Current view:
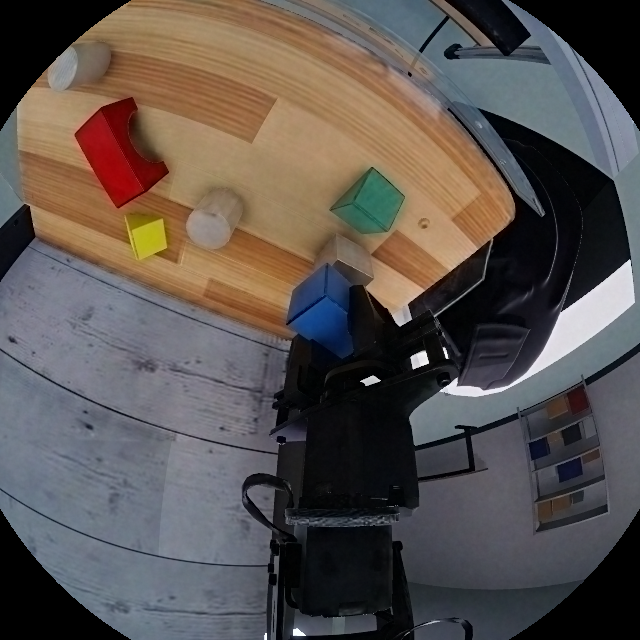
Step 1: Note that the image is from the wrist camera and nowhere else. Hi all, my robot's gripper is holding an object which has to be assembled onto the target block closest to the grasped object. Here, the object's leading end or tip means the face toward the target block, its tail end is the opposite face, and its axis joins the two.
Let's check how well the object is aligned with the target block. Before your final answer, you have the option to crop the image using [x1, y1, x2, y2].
[220, 240, 390, 410]
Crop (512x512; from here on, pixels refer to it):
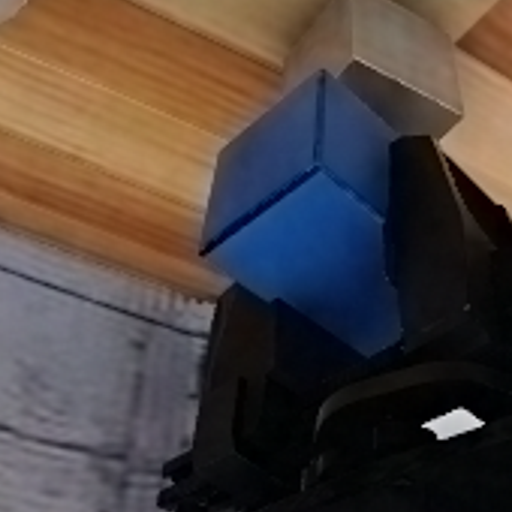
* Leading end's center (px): [374, 198]
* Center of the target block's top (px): [371, 130]
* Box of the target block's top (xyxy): [275, 55, 468, 192]
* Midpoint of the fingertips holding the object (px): [367, 215]
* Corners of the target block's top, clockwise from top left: [352, 55], [468, 117], [386, 192], [275, 143]
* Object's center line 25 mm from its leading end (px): [378, 291]
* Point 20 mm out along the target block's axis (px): [374, 201]
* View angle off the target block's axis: 44.8 degrees
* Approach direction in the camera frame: [0.03, -0.80, 0.60]
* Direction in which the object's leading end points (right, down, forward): [0.04, -0.70, 0.71]
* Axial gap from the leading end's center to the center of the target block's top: 18.0 mm
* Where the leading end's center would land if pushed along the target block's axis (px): [371, 135]
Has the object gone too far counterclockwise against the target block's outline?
No
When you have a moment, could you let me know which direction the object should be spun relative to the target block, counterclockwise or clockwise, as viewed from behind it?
Counterclockwise
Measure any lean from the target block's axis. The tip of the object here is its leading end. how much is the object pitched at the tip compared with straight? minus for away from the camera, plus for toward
-8.4°
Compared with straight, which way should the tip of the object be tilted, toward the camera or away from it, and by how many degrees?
Toward the camera, 8.4°
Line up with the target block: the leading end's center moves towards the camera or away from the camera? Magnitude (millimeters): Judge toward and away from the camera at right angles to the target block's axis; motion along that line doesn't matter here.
Towards, 1.6 mm
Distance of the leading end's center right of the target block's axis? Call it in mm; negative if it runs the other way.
0.1
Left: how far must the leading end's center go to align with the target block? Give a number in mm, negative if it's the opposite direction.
0.1
